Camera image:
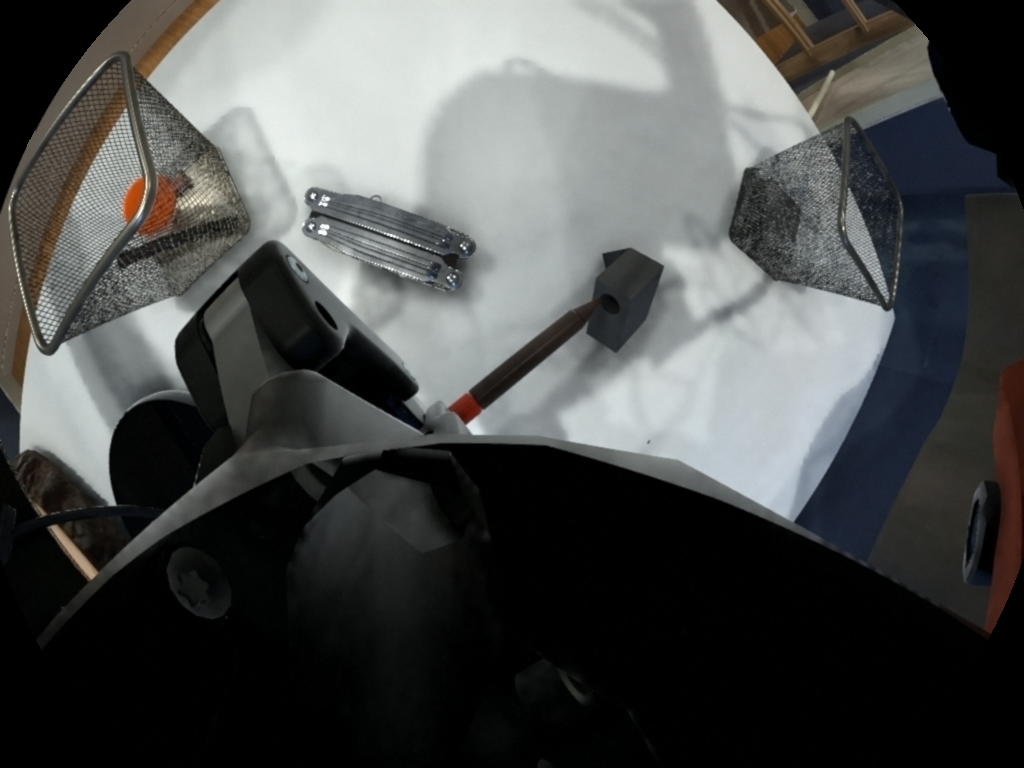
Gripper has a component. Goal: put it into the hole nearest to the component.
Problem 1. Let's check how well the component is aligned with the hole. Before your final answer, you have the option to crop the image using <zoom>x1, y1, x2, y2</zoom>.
<zoom>530, 270, 630, 370</zoom>
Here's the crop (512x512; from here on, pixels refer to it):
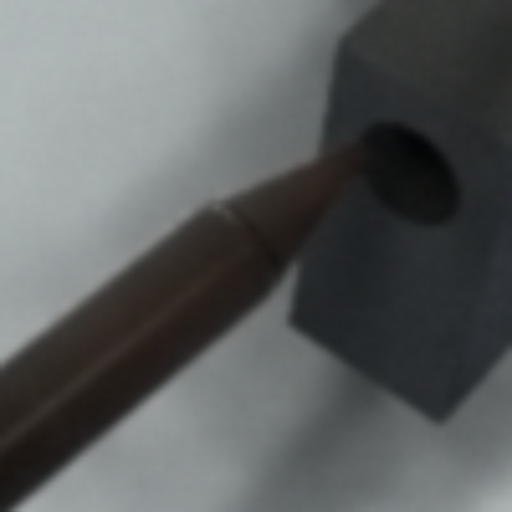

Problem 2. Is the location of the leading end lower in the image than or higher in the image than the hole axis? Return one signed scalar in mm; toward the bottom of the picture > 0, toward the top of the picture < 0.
-4.7

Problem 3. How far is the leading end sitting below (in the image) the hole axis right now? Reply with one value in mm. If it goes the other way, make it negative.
-4.7

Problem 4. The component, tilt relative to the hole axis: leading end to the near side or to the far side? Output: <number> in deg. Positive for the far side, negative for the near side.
-9

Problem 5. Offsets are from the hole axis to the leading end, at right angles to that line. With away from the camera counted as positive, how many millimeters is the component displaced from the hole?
-3.5 mm

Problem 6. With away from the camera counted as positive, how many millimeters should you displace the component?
3.5 mm
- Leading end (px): [360, 149]
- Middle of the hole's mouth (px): [407, 174]
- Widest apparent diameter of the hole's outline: 124 px
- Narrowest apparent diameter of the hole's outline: 79 px
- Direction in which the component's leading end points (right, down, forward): [0.75, -0.62, 0.21]
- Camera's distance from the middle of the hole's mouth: 18.2 cm
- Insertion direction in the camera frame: [0.68, -0.64, 0.36]
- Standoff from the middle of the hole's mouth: 5.0 mm
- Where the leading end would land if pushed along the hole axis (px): [390, 121]
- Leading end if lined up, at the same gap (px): [378, 203]
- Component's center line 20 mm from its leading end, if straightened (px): [230, 271]
